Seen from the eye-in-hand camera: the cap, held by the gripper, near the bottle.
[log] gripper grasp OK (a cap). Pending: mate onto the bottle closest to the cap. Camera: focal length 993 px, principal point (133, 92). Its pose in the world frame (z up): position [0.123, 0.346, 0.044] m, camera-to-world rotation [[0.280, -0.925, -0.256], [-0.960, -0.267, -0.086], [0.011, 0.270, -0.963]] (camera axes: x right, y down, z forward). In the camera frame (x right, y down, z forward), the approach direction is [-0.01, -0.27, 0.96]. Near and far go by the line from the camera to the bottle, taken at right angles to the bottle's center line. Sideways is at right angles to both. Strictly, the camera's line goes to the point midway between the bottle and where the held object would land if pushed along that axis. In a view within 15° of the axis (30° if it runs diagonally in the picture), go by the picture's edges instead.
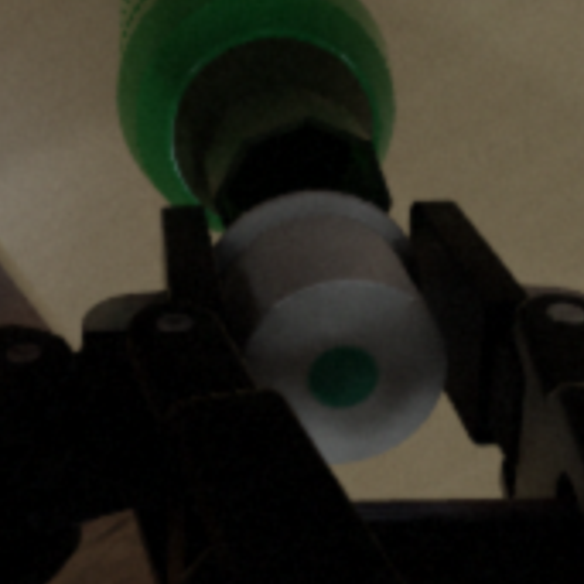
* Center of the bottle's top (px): (302, 201)
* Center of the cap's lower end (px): (308, 291)
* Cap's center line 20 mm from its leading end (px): (338, 362)
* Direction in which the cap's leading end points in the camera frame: [-0.05, -0.32, 0.95]
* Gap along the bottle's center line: 5.6 mm
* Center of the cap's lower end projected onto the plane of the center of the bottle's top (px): (301, 275)
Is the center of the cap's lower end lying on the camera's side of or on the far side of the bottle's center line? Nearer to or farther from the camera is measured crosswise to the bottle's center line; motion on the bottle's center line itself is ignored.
Far side
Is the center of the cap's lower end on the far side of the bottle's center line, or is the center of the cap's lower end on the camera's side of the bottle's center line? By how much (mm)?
Far side, 12.3 mm
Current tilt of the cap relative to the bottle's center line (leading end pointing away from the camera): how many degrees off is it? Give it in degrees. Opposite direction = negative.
-4
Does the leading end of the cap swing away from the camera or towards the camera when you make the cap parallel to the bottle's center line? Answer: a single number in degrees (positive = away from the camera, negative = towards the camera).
4
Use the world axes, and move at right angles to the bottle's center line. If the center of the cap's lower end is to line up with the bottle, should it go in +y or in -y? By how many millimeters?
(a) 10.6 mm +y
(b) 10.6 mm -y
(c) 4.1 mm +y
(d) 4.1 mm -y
c
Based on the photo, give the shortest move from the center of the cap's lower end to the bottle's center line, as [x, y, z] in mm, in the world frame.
[12.6, 4.1, 0.0]
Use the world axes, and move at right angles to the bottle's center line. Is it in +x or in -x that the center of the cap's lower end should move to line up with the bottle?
+x
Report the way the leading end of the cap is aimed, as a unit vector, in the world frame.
[0.04, 0.05, -1.00]
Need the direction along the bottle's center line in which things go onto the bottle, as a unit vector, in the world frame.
[0.00, 0.00, -1.00]
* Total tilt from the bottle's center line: 4 deg
